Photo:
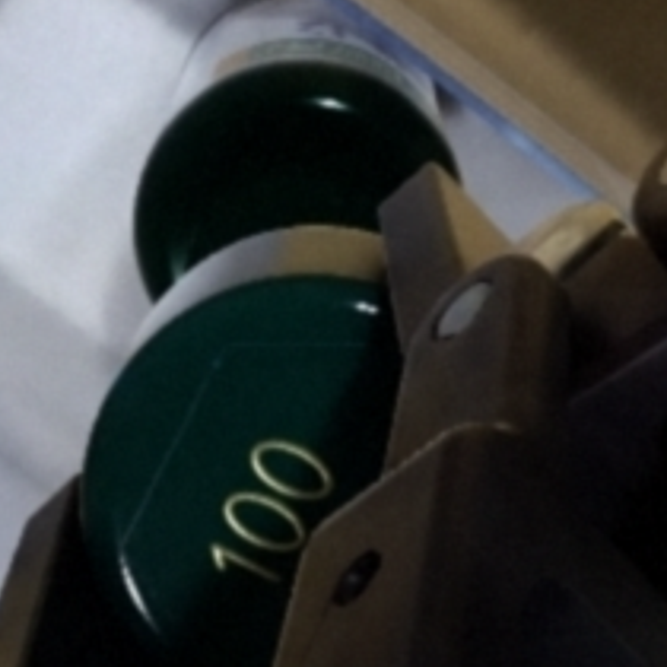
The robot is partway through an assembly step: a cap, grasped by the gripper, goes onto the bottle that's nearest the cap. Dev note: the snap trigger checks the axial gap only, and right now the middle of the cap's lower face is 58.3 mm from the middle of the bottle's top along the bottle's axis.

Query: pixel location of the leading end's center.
(319,427)
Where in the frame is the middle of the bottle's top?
(298,289)
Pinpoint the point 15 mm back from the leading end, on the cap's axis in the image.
(312,498)
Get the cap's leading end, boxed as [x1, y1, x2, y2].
[114, 223, 525, 629]
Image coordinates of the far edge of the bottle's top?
(295,403)
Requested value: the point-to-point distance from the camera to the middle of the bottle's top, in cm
21.7 cm
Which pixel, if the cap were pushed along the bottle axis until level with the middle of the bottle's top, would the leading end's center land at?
(320,233)
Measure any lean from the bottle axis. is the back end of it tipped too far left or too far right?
left
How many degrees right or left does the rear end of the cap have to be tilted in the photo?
3° right.
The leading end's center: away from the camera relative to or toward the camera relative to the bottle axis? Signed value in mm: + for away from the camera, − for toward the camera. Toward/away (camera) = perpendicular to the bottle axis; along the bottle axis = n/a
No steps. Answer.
-7.7
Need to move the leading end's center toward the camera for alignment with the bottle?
No
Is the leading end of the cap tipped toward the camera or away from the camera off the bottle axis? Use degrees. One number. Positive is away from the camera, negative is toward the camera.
+2
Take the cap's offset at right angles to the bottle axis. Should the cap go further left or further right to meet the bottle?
left
